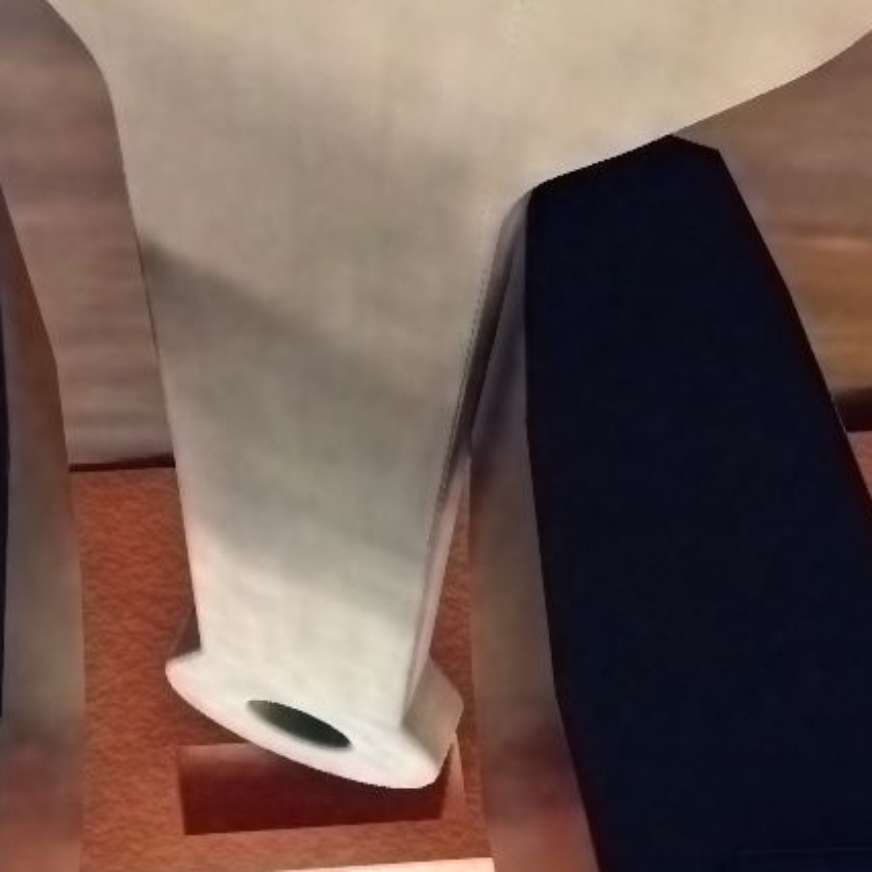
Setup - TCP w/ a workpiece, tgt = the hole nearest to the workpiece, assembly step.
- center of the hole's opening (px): [319, 782]
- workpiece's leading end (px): [312, 729]
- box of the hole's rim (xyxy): [174, 729, 468, 836]
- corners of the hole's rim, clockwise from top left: [174, 747], [456, 729], [468, 817], [177, 836]
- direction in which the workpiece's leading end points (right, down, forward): [-0.01, 0.33, 0.94]
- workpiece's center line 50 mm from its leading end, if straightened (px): [323, 392]
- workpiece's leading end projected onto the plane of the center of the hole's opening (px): [311, 765]
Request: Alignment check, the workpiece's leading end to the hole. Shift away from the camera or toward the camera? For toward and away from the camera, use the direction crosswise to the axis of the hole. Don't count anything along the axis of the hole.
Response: toward
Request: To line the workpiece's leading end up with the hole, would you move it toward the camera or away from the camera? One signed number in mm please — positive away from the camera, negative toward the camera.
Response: -1.7
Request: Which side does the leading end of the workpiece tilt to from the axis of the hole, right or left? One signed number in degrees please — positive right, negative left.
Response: 0
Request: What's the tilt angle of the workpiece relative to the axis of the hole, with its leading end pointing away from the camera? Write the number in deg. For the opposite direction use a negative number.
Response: 12
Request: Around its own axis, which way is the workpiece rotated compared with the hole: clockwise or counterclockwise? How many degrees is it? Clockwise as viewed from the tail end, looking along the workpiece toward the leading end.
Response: clockwise, 26°
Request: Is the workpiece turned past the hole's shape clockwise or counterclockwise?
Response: clockwise
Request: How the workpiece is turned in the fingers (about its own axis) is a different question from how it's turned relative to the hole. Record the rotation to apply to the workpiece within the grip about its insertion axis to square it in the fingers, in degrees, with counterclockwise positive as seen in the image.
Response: +23°
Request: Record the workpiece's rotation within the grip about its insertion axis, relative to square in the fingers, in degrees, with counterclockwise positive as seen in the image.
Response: -23°
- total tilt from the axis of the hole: 12°
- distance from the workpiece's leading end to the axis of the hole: 1.9 mm
